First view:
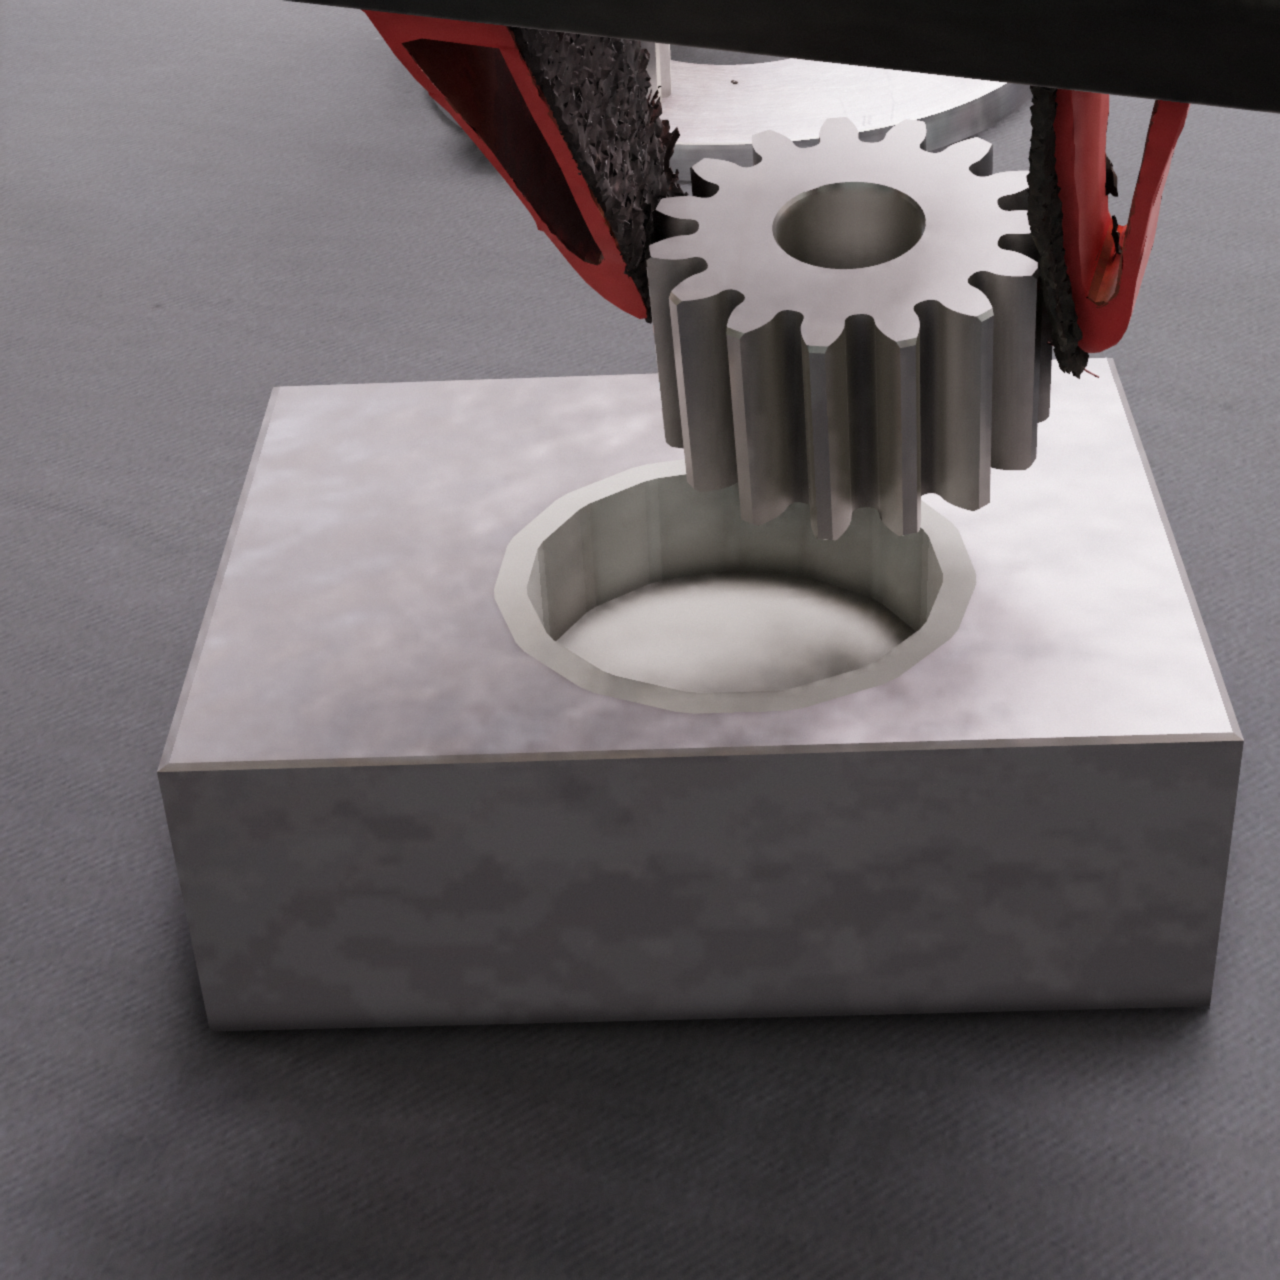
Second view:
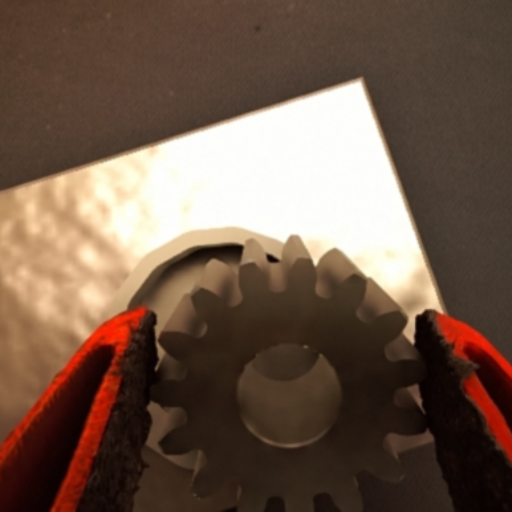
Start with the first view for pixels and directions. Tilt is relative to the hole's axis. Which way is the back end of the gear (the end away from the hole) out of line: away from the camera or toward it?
Toward it

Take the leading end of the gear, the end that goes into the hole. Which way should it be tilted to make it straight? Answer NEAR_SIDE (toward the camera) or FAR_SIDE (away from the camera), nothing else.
NEAR_SIDE

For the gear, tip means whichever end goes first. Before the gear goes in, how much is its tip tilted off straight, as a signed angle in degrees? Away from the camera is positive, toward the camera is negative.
+10°

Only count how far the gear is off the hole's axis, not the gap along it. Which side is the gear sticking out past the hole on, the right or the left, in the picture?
right

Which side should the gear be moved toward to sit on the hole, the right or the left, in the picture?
left

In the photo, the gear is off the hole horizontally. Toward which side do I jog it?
The left side

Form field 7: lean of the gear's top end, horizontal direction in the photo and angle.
Left, 2°

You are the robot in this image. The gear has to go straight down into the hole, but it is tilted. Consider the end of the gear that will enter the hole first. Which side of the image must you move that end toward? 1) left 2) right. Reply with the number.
1

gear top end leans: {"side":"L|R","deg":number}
{"side":"L","deg":2}
